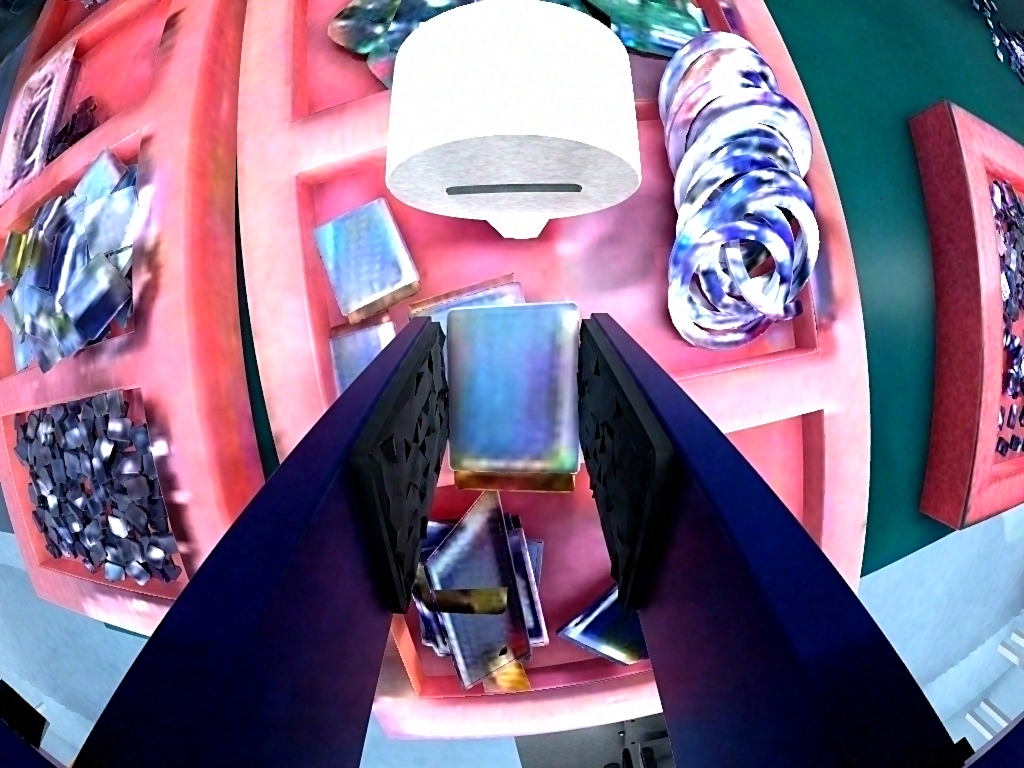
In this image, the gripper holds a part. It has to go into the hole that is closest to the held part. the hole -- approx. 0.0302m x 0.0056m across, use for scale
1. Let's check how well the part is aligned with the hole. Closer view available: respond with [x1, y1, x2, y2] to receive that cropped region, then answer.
[350, 140, 790, 580]
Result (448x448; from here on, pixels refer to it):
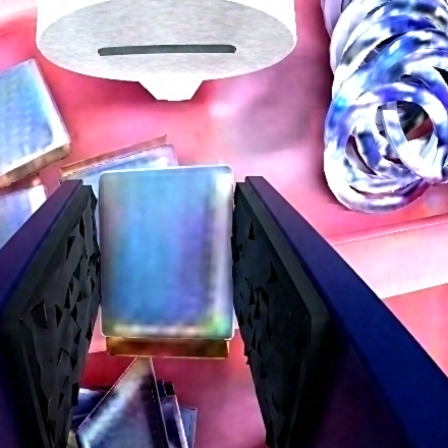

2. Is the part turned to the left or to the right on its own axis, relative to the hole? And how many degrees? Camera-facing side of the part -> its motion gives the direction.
Right, 1.1°

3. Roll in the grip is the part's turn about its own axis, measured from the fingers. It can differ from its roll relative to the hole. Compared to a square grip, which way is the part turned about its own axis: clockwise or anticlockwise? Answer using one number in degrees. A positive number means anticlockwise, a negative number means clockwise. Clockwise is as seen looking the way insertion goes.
1.6

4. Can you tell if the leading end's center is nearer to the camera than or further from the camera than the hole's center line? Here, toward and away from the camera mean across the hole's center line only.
Nearer

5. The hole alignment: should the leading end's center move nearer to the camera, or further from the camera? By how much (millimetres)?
Further, 2.9 mm

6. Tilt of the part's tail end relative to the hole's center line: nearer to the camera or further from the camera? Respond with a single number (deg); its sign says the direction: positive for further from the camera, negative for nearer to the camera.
-0.3

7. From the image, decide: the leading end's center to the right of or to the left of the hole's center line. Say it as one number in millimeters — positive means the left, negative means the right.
0.2

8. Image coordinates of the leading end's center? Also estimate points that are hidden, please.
[166, 164]

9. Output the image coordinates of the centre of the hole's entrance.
[166, 49]

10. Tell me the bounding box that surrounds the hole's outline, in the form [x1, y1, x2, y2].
[98, 44, 236, 55]

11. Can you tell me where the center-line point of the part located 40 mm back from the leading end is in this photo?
[169, 356]

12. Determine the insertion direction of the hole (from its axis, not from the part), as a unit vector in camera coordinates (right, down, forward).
[-0.01, -1.00, -0.09]

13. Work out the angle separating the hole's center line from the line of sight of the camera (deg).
70.3°

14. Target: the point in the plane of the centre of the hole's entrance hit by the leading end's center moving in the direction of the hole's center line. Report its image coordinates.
[165, 44]
